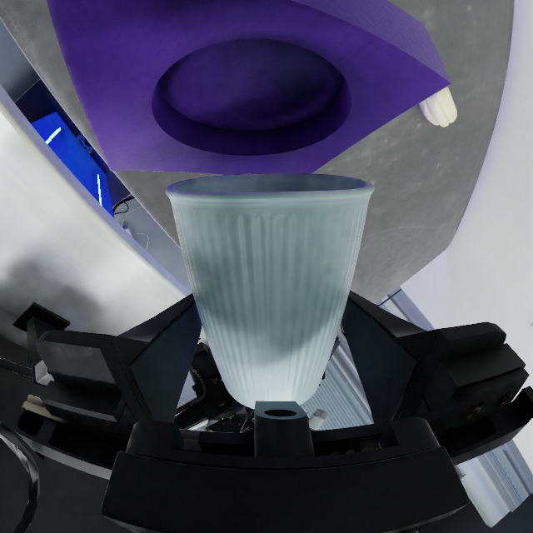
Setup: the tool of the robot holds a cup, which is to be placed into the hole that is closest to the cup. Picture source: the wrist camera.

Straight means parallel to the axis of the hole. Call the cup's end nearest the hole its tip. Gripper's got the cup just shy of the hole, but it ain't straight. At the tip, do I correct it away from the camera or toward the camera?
Away

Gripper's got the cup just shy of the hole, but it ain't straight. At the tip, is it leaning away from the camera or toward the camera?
Toward

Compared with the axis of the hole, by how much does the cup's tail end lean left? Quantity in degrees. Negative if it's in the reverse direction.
-1
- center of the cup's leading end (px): (268, 178)
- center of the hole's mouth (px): (250, 113)
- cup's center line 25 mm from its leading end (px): (269, 236)
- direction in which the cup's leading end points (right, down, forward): [-0.02, -0.92, -0.39]
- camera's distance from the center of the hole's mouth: 12.9 cm
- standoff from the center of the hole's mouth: 33 mm
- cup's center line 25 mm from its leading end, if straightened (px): (269, 238)
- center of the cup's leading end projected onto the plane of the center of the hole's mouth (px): (266, 111)
